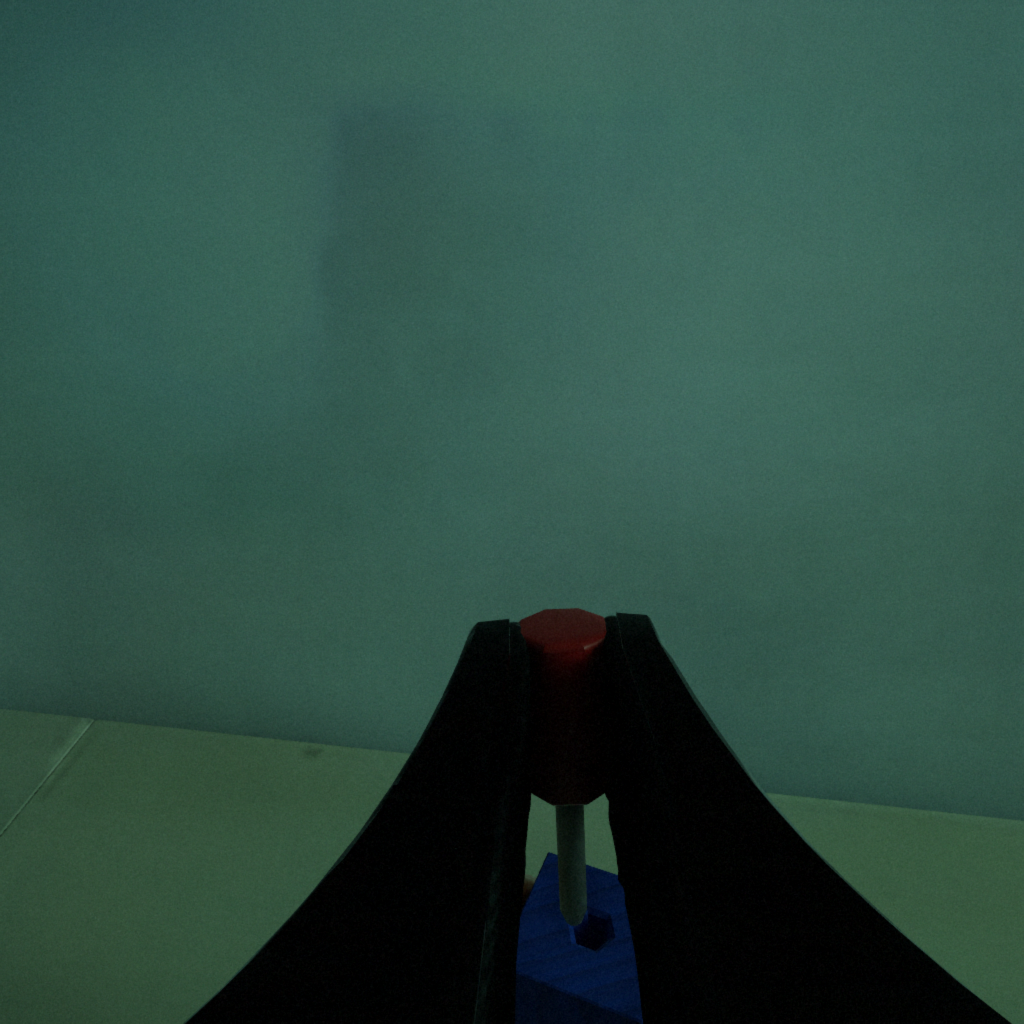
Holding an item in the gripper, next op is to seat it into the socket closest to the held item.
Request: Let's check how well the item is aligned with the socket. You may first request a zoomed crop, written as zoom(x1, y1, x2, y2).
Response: zoom(320, 614, 730, 1024)
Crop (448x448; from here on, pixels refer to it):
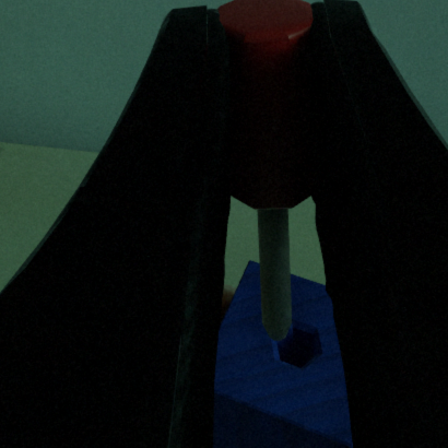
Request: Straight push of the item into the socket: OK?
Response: No. Swing the item's back end 17° nearer to the camera, pivoting on its leading end. Shift the item 2.7 mm to the right and 6.5 mm further from the camera. Then slide it straight in.
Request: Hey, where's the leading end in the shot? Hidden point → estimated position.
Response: (277, 336)
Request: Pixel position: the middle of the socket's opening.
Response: (296, 343)
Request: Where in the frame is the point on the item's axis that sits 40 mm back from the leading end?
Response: (267, 70)
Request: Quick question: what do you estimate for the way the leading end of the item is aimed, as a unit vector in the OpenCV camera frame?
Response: [0.05, 0.96, 0.27]
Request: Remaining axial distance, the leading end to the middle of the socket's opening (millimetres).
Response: 13.0 mm
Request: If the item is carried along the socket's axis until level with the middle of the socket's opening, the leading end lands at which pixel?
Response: (281, 387)
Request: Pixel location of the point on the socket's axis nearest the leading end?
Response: (294, 292)
